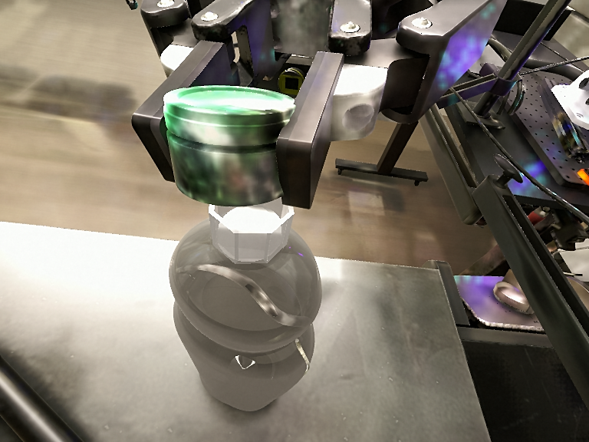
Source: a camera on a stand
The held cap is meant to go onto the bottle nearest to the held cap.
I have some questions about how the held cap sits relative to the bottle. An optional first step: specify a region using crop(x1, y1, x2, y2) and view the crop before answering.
crop(130, 40, 390, 300)
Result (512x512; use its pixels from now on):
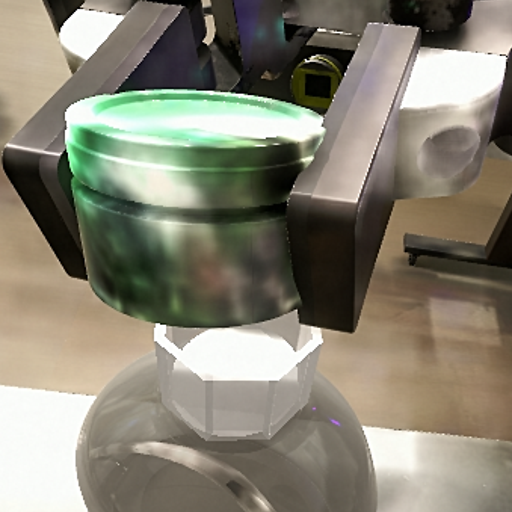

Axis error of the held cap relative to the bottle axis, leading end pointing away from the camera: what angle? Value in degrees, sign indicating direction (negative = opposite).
-19

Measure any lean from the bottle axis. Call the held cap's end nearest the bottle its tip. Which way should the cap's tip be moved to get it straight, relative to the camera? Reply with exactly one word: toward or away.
away

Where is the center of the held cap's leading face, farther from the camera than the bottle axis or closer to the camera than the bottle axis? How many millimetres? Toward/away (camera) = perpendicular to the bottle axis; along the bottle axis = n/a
0.5 mm farther

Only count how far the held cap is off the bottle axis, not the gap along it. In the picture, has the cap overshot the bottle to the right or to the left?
It has overshot to the left.

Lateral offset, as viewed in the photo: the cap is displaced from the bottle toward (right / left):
Left

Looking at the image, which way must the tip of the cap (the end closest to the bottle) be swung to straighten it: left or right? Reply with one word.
left

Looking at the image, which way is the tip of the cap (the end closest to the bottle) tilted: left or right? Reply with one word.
right

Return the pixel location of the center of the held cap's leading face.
(209, 270)

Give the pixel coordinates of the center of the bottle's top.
(239, 314)

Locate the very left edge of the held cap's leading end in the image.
(89, 268)

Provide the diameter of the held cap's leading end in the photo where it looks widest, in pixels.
233

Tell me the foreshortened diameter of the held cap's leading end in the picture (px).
102

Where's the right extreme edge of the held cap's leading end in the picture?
(322, 272)

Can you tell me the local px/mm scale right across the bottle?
6.9

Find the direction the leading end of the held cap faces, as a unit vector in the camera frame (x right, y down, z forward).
[-0.08, 0.83, 0.55]

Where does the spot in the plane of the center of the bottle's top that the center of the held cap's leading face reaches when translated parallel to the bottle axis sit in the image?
(209, 311)

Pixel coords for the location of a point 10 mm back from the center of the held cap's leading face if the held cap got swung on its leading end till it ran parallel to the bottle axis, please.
(209, 210)
